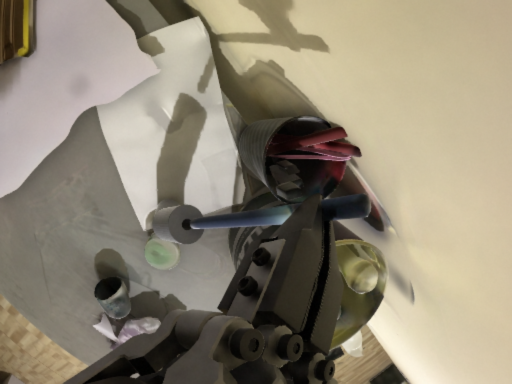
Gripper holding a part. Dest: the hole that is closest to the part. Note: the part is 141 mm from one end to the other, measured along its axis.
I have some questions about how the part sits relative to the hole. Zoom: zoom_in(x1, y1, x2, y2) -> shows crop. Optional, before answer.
zoom_in(130, 170, 230, 270)
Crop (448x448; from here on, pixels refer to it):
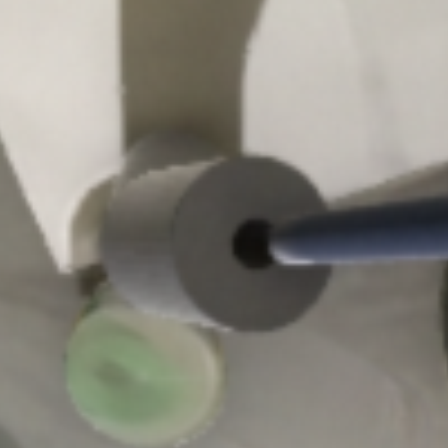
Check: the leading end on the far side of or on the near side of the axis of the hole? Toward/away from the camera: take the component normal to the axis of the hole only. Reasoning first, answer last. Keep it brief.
Leading end at [288, 240], hole at [256, 244]
Gap along the axis ≈ 10.3 mm
Pushed straight in, it lands at [266, 240]
Its miss has a component of 9.8 px to the far side
Scale that way ≈ 5.01 px/mm
Offset = 9.8 / 5.01 = 2.0 mm
Answer: far side
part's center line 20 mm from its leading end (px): [339, 235]
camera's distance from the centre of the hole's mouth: 20.7 cm
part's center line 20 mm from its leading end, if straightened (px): [337, 240]
